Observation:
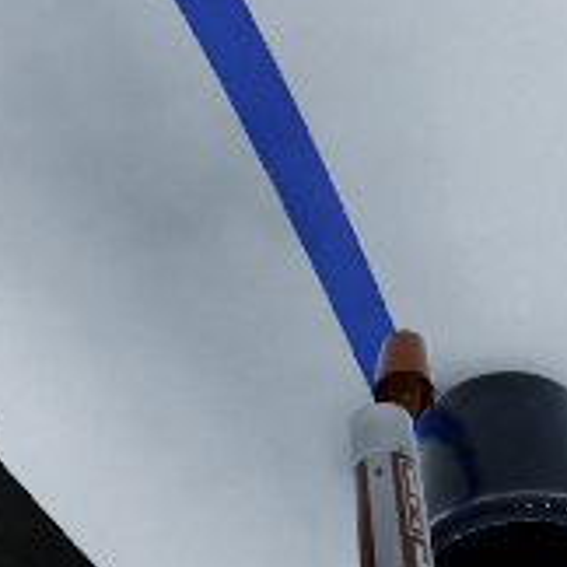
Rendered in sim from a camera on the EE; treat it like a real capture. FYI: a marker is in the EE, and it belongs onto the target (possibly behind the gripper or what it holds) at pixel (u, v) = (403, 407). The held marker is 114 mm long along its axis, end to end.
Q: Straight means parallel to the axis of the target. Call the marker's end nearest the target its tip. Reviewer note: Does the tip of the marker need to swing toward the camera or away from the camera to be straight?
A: The tip needs to swing 5° away from the camera.
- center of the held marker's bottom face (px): (379,425)
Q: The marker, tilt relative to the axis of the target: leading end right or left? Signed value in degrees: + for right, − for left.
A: -8
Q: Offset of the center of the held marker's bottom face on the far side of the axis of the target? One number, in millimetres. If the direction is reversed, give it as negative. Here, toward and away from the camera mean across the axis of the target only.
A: -5
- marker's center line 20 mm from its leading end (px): (386,482)
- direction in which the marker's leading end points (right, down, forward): [0.02, -0.77, 0.64]
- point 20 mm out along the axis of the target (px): (403,455)
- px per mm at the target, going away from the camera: 2.6
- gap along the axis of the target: 13 mm
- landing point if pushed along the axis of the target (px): (381,393)
